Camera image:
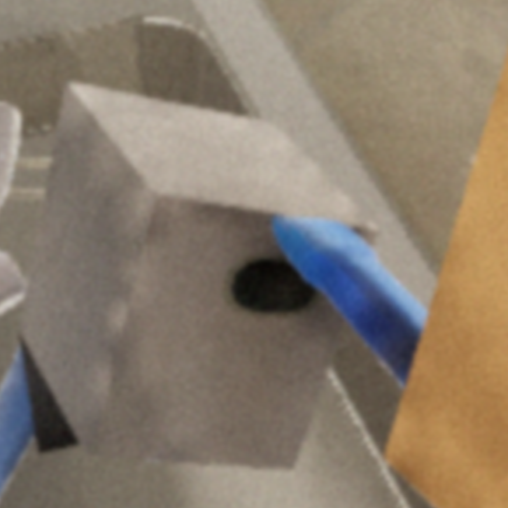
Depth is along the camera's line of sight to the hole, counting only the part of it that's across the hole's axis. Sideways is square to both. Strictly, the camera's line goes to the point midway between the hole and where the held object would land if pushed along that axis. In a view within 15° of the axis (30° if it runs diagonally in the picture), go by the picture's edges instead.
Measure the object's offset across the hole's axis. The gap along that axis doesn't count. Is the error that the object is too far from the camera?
No
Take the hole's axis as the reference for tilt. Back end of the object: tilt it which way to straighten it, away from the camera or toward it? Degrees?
Toward the camera, 13.0°
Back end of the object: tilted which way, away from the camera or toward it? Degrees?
Away from the camera, 13.0°
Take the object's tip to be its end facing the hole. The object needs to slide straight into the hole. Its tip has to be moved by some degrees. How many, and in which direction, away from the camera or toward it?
13.0 degrees, away from the camera.
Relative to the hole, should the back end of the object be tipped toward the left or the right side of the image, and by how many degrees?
Toward the left side, 1.7 degrees
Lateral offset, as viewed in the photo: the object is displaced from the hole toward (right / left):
Right
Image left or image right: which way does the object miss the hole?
Image right
